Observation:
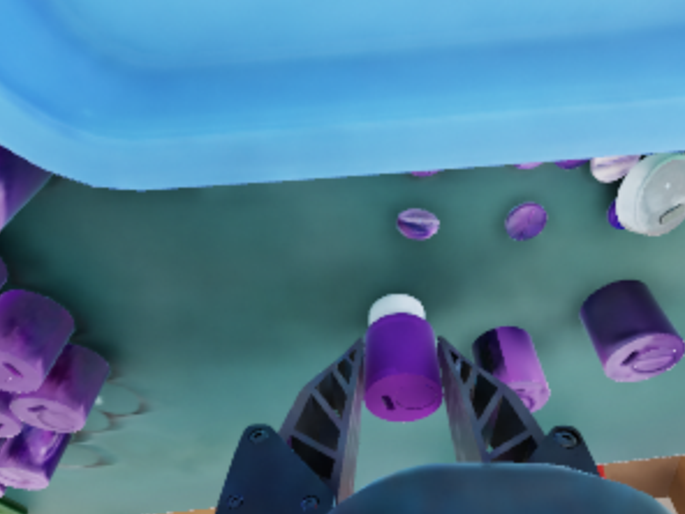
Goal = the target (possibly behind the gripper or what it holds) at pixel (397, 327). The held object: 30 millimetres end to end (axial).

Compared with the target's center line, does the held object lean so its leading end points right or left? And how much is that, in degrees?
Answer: 0°

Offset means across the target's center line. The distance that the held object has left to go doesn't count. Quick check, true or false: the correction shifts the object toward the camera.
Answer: False

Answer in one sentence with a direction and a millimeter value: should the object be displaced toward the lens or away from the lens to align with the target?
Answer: It should be displaced 2.5 mm away from the lens.
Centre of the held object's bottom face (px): [399, 338]
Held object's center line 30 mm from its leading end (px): [403, 399]
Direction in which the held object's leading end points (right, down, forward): [-0.01, -0.74, 0.67]
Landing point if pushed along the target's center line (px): [398, 323]
